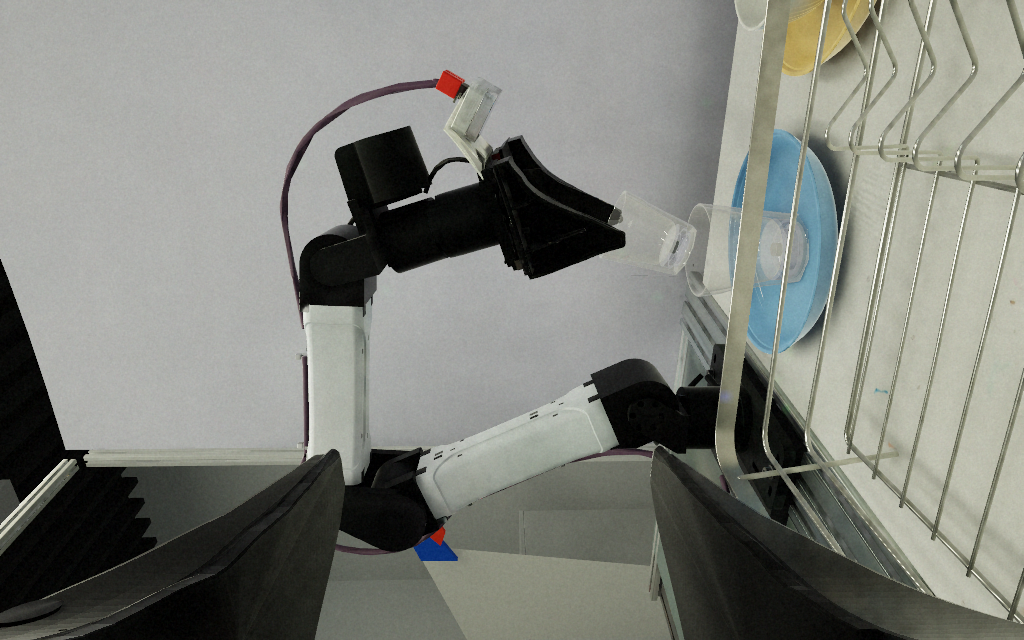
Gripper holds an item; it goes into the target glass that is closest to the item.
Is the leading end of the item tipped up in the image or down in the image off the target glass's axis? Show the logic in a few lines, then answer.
Leading end at x=684, y=250
50 mm back along its center line: x=631, y=231
If it were straight, that would be at x=628, y=251
The difference has a component of 19.8 px up in the image
At about 1.14 px/mm, that's 19.8 / 1.14 = 17.4 mm
Its back end leans asin(17.4 / 50) = 20° that way, so its leading end points down in the image
Answer: Down

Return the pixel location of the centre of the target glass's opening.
x=697, y=250

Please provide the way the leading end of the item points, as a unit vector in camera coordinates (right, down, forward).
[0.94, 0.33, 0.05]

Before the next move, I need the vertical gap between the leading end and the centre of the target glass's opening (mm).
11.2 mm

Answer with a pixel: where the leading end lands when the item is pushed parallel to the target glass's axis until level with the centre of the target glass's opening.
x=697, y=250

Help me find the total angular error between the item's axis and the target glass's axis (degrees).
20°
